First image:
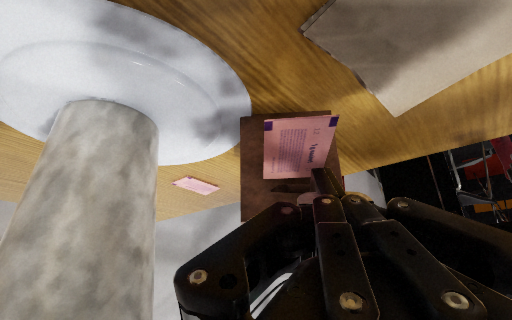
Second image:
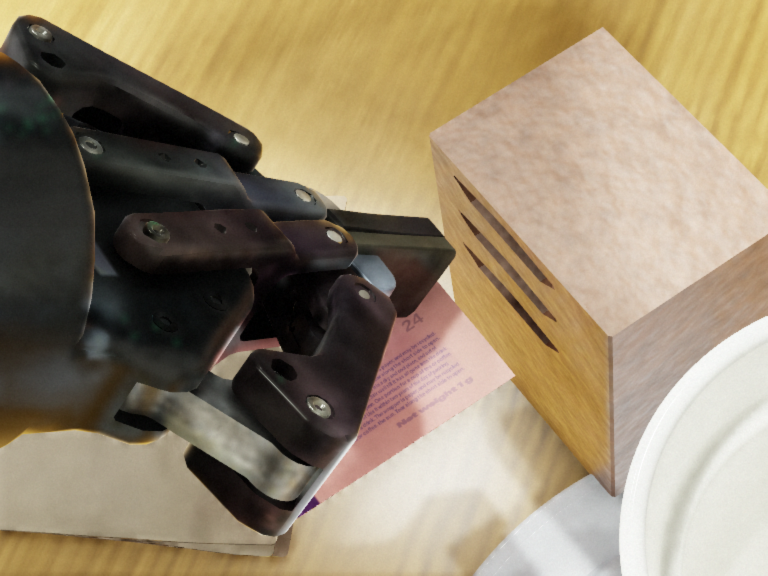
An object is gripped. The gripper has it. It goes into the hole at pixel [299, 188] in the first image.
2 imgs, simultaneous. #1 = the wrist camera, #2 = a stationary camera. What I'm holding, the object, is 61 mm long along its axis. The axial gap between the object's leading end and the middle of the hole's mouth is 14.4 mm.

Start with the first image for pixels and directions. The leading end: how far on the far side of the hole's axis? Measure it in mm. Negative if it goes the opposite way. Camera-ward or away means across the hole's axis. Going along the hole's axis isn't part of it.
0.6

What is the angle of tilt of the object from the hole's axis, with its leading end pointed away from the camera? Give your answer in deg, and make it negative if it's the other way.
-4.7
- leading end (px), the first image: (292, 177)
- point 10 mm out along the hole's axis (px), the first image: (301, 183)
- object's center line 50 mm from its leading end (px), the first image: (300, 131)
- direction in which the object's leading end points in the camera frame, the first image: [0.04, 0.48, 0.87]
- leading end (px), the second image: (471, 321)
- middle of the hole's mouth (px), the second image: (506, 266)
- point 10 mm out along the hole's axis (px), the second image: (471, 289)
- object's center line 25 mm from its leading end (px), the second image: (381, 382)
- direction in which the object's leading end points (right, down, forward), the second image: [0.82, -0.55, 0.14]
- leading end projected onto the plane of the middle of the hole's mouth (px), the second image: (521, 288)
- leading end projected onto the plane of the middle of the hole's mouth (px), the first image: (290, 185)
